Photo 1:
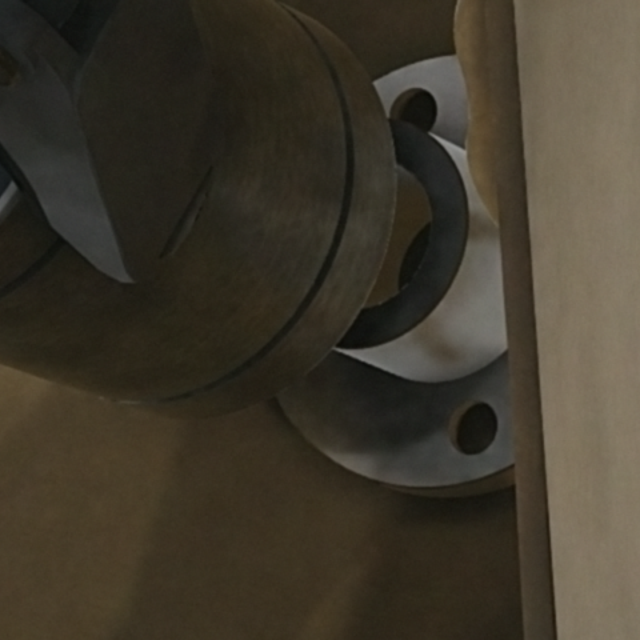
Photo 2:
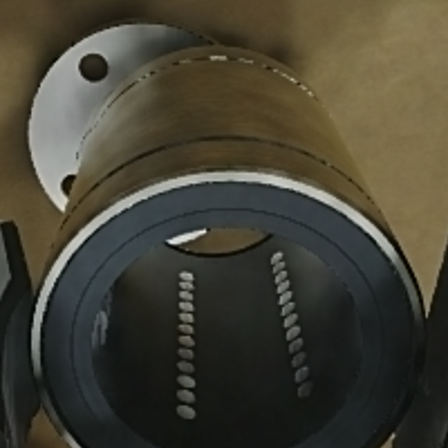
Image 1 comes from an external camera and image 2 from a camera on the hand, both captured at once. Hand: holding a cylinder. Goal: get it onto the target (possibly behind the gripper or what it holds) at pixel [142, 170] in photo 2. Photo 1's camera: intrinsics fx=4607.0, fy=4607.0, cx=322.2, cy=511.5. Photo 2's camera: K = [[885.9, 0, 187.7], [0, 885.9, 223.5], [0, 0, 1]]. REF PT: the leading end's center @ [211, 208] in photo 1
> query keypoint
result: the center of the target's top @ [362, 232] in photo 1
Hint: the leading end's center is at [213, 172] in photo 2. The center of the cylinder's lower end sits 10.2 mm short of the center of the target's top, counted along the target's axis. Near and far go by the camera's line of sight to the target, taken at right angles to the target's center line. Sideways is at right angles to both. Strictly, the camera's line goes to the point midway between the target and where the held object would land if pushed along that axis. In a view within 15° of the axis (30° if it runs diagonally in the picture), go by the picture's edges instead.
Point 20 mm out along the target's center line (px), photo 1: [277, 193]
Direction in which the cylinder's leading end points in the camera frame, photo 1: [0.50, 0.16, 0.85]
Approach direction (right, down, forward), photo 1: [0.50, 0.17, 0.85]
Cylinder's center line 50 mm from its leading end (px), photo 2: [221, 285]
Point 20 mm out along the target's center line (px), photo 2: [137, 206]
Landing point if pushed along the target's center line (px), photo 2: [211, 155]
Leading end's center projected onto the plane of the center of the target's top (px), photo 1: [254, 228]
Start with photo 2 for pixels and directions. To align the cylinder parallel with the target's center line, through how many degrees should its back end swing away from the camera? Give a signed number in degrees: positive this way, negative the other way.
1
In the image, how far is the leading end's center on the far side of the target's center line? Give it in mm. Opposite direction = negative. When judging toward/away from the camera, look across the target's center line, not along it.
-4
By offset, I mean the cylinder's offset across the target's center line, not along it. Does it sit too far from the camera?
No.
